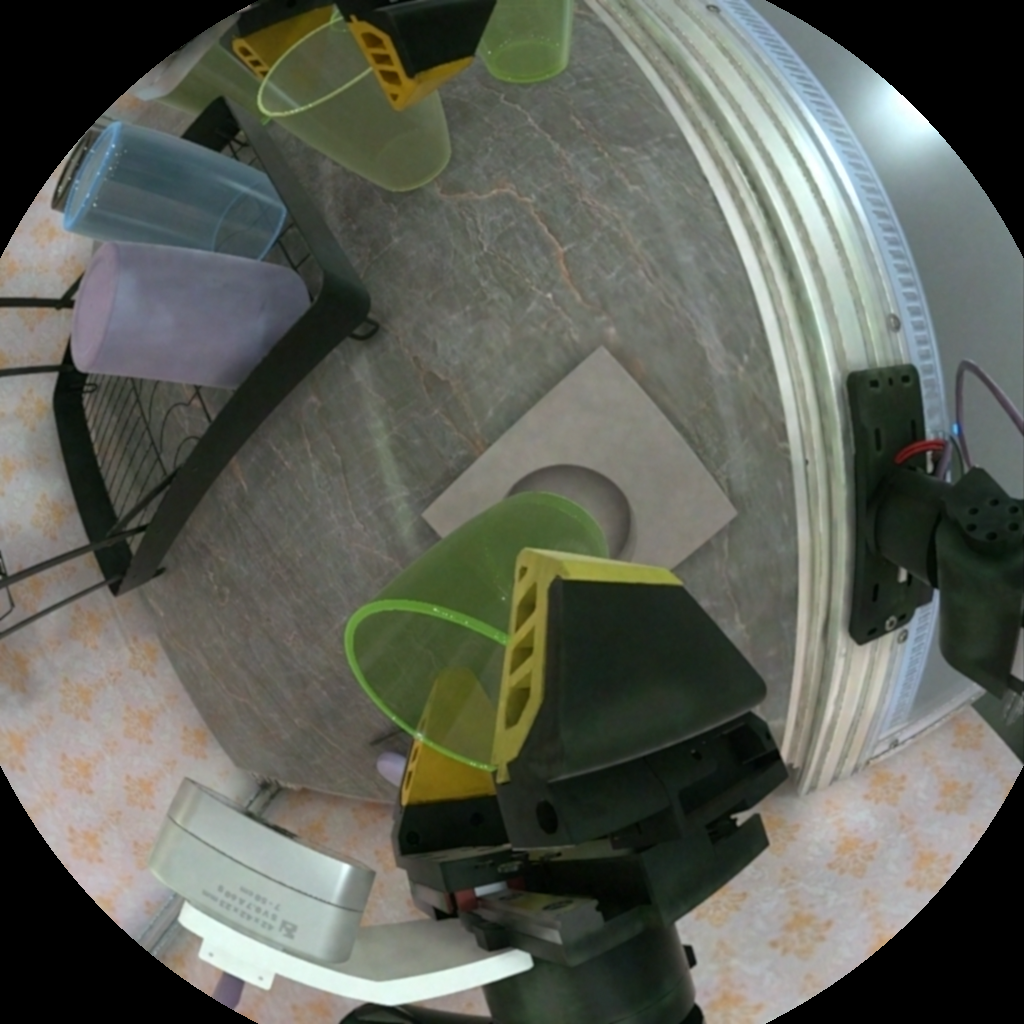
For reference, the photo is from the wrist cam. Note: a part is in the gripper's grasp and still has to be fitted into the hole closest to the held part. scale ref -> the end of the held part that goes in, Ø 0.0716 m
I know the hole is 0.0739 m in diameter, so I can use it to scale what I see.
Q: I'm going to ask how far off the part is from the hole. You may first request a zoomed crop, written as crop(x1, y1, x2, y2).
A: crop(280, 410, 680, 810)
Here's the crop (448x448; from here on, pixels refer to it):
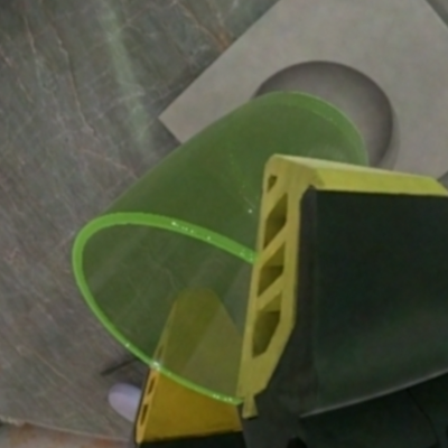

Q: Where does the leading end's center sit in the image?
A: (295,157)

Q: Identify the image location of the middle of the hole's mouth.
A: (319,142)

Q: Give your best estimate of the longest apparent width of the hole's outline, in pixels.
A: 161

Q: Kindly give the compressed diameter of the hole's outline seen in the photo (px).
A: 154

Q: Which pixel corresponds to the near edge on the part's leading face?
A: (303,91)

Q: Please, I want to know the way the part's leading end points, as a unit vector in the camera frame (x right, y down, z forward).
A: [0.35, -0.45, 0.82]

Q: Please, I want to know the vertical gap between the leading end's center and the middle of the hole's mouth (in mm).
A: 18

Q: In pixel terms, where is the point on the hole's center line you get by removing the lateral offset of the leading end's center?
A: (317,155)

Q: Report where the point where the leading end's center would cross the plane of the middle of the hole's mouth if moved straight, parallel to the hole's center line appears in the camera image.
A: (299,144)

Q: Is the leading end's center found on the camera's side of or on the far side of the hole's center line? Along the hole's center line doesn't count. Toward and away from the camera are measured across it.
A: far side

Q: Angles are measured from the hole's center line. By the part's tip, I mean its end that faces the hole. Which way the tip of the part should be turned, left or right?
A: It should be turned to the left.

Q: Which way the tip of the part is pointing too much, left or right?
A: It points too much to the right.

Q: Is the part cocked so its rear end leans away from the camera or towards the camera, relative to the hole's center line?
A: away

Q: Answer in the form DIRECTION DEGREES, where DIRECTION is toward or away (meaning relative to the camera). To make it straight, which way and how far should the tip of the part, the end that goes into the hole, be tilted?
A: away 15

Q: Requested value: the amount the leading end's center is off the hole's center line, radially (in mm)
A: 9
